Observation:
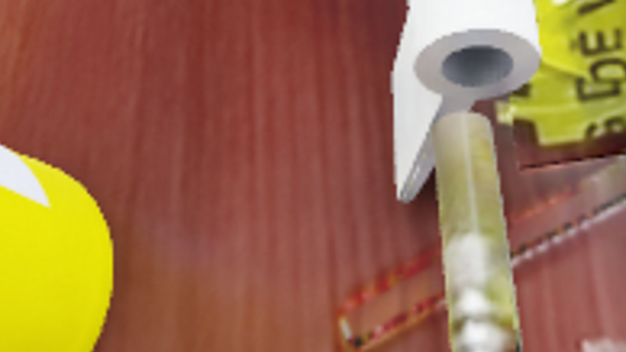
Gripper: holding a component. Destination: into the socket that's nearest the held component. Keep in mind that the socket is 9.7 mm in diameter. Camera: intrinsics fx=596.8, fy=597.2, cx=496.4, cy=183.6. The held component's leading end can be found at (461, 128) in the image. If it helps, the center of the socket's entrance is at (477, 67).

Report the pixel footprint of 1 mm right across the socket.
7.6

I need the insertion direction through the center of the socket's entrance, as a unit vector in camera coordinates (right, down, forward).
[-0.10, -0.92, 0.37]

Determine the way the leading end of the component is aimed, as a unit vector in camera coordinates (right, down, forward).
[-0.13, -0.87, 0.47]

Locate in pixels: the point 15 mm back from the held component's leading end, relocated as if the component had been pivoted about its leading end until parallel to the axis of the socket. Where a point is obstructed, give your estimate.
(471, 243)

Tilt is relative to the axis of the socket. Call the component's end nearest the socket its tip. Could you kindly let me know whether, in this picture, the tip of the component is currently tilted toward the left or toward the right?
The tip is tilted toward the left.

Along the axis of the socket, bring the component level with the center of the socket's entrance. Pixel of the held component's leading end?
(456, 67)

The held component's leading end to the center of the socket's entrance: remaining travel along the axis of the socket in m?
0.0091 m

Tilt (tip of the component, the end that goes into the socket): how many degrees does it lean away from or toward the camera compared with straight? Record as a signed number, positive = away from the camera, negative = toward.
6°

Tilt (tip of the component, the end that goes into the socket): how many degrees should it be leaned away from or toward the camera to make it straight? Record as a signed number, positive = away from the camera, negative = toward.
-6°

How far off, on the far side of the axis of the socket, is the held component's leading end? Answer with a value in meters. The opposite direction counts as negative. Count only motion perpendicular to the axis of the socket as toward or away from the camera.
-0.0004

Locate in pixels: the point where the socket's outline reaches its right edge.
(514, 64)

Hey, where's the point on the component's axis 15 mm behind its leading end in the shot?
(475, 238)
